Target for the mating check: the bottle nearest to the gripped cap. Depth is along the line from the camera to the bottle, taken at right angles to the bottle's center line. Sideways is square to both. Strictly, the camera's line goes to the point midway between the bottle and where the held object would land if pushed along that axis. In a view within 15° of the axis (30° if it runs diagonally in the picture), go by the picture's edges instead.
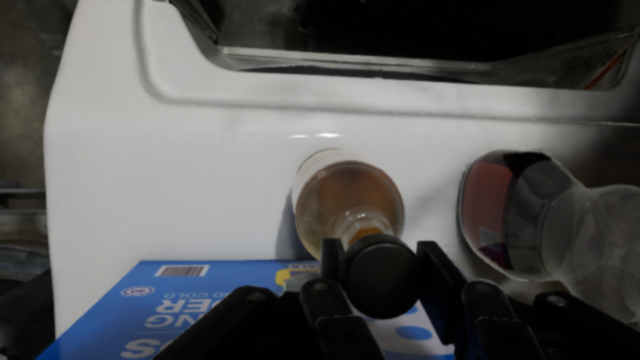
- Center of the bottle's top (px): (370, 249)
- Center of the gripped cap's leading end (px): (378, 270)
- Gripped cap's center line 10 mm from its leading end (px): (383, 278)
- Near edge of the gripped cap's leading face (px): (359, 237)
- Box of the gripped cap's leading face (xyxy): [339, 232, 416, 308]
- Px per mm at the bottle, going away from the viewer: 2.1
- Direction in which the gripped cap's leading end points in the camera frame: [-0.04, -0.07, 1.00]
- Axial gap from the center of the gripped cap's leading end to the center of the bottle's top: 32.1 mm
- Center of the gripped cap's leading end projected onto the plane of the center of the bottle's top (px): (364, 246)

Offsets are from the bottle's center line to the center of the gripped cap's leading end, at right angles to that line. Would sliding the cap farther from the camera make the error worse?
No

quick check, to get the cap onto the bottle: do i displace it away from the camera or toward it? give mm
away from the camera, 3.0 mm

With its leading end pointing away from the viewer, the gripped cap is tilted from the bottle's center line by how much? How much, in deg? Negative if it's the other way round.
4.5
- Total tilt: 4.7°
